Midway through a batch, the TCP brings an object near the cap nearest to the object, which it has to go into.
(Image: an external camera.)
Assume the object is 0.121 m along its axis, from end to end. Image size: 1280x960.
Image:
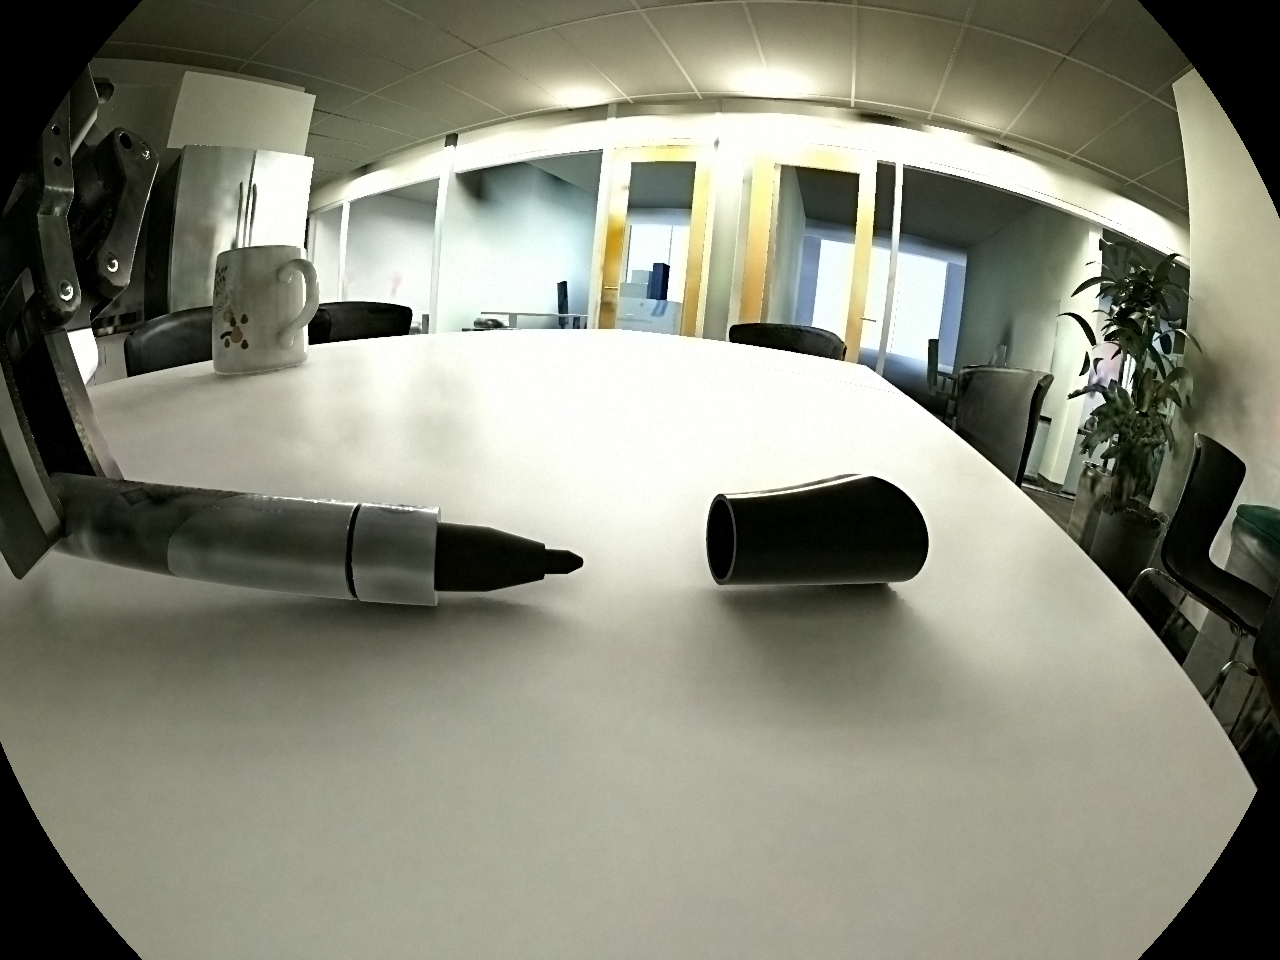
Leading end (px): [583, 562]
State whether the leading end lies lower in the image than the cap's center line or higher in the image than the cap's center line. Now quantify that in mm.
Lower, 3.6 mm
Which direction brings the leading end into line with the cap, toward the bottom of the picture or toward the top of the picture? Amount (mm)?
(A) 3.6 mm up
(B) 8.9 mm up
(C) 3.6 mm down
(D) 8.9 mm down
A
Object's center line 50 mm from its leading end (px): [284, 544]
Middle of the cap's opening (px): [720, 539]
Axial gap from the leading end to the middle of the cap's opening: 22.9 mm
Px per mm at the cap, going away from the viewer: 1.9
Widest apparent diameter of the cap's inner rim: 80 px
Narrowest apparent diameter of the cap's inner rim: 26 px
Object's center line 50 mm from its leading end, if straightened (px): [307, 551]
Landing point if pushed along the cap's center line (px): [716, 560]
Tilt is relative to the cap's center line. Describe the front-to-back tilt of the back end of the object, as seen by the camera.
Leaning toward the camera
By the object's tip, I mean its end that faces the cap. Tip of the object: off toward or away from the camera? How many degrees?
Away, 11°
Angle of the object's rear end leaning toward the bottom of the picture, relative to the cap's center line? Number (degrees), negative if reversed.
-1
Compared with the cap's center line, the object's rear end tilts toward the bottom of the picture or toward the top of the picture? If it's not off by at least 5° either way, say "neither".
neither
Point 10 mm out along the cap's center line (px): [662, 540]
